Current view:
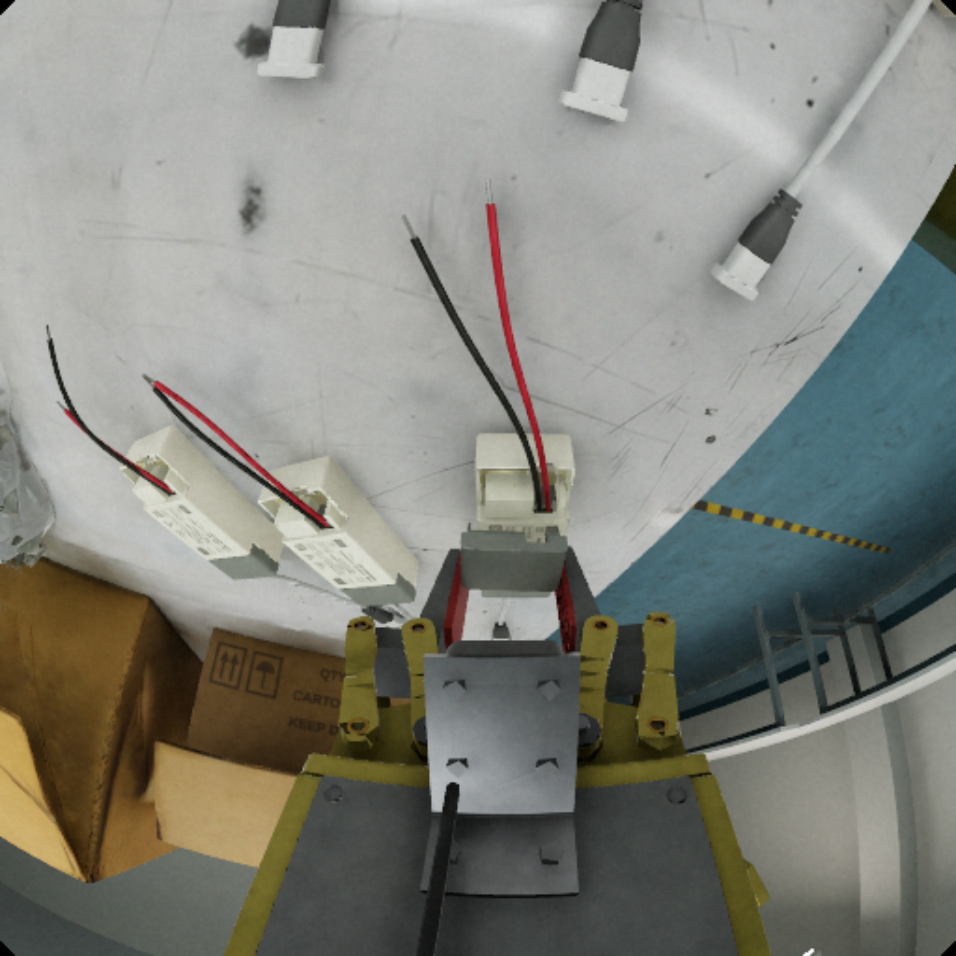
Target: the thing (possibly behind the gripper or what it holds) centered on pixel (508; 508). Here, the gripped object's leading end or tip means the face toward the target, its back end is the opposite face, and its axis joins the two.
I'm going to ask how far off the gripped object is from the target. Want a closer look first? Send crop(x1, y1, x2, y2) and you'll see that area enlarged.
crop(410, 450, 600, 640)
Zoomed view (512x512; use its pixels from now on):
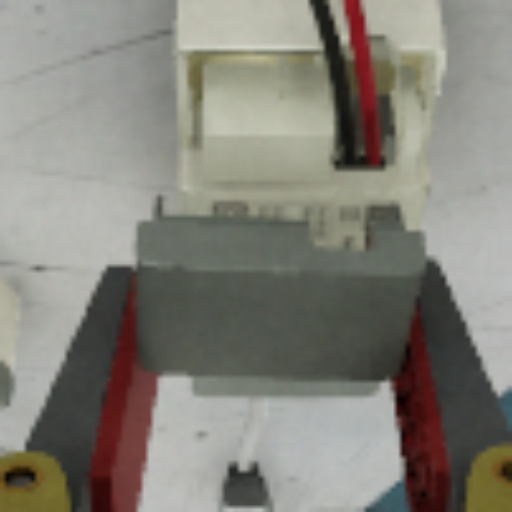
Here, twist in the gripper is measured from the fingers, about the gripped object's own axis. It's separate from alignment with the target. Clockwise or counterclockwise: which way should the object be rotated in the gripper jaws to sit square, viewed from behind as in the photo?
Counterclockwise
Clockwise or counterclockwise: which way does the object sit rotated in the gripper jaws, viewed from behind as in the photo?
Clockwise
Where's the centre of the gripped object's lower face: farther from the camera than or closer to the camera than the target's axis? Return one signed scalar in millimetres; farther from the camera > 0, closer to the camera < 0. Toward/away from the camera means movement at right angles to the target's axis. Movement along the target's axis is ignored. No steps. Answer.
+6
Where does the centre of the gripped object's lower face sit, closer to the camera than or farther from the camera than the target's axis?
Farther
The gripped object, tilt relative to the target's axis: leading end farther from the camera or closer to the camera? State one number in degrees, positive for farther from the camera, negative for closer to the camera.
+11.3
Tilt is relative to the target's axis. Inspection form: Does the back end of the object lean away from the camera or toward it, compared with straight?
The back end leans 11.3° toward the camera.
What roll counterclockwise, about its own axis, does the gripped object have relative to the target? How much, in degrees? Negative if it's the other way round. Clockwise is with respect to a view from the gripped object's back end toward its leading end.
-3.0
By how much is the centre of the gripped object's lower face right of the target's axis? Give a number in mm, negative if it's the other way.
+1
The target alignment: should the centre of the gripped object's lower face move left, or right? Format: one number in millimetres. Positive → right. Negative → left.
-1
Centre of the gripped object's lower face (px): (273, 246)
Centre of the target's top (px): (266, 158)
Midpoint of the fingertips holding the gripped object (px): (272, 328)
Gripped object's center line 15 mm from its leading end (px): (274, 322)
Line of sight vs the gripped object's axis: 47.2 degrees
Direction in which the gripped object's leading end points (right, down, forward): [0.04, -0.63, 0.77]
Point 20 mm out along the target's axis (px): (267, 270)
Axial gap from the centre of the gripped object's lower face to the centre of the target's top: 12 mm
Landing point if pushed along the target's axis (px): (272, 179)
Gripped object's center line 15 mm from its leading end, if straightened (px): (274, 333)
